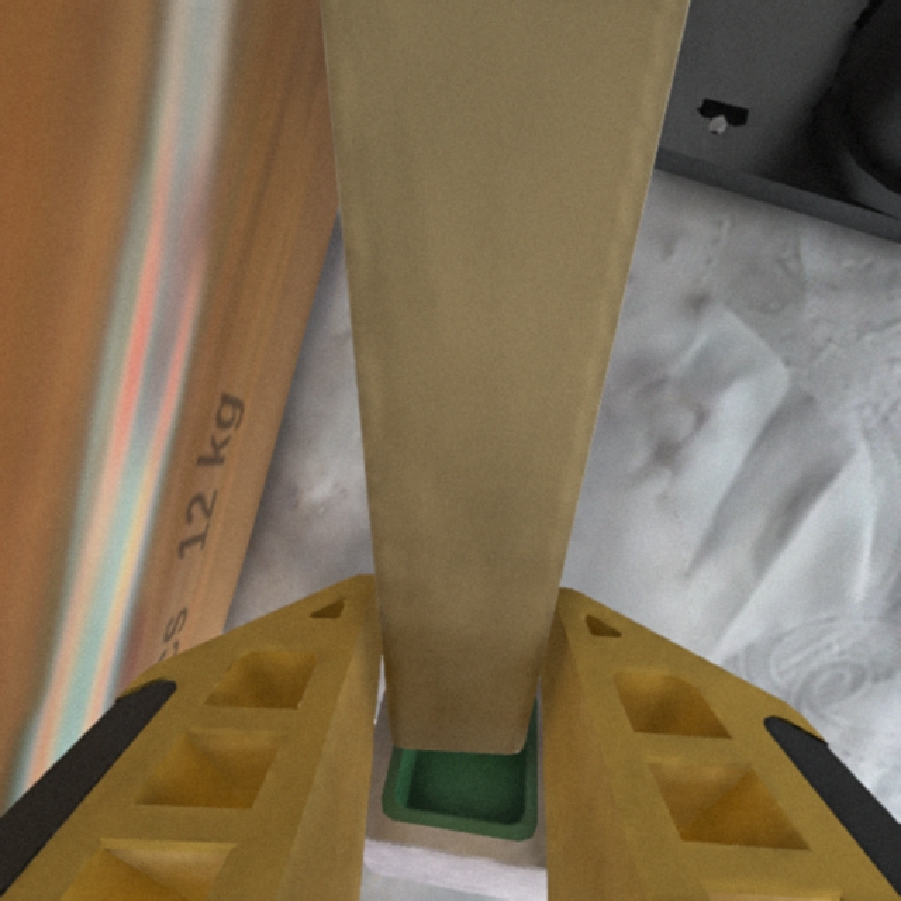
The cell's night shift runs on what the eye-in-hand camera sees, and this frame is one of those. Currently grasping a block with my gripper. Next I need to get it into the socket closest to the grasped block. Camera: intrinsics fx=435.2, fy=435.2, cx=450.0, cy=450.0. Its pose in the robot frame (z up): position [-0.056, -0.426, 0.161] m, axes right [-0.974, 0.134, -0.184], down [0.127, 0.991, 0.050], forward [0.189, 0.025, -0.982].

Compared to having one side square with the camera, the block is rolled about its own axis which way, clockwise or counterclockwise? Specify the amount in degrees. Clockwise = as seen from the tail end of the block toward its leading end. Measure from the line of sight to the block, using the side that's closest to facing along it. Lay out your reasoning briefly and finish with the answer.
Across its leading end, its midline runs from (400, 691) to (516, 697)
Square to the camera, that would run from (400, 689) to (516, 699)
So it's rolled about 2° counterclockwise
Final answer: Counterclockwise, 2°

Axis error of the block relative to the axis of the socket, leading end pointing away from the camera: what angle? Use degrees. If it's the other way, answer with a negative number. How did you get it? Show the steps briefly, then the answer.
If it were straight, the block would be seen about 27° from end-on
It's seen about 29° from end-on
Its tail end leans 29 - 27 = 2° away from the camera, so its leading end points towards the camera
Final answer: -2

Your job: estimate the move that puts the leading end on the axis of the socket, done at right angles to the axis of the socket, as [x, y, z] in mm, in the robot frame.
[0.2, 1.2, 2.0]

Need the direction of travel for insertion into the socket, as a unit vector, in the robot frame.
[0.11, 0.84, -0.53]

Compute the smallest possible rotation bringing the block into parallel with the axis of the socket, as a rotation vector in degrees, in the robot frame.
[-3, 4, 6]

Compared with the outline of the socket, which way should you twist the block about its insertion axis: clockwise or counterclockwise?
Twist it clockwise.

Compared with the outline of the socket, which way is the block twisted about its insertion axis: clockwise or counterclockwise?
It's twisted counterclockwise.

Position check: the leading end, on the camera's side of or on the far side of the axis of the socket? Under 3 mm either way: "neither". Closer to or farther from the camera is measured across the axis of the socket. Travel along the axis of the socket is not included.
neither
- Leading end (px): (458, 694)
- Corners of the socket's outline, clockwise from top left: (417, 682), (526, 694), (524, 827), (391, 805)
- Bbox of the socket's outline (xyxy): [391, 682, 526, 827]
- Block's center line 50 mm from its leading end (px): (468, 511)
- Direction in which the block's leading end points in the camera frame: [-0.02, 0.85, 0.52]
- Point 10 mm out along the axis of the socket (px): (460, 725)
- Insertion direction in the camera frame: [0.11, 0.82, 0.56]
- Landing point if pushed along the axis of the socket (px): (465, 734)
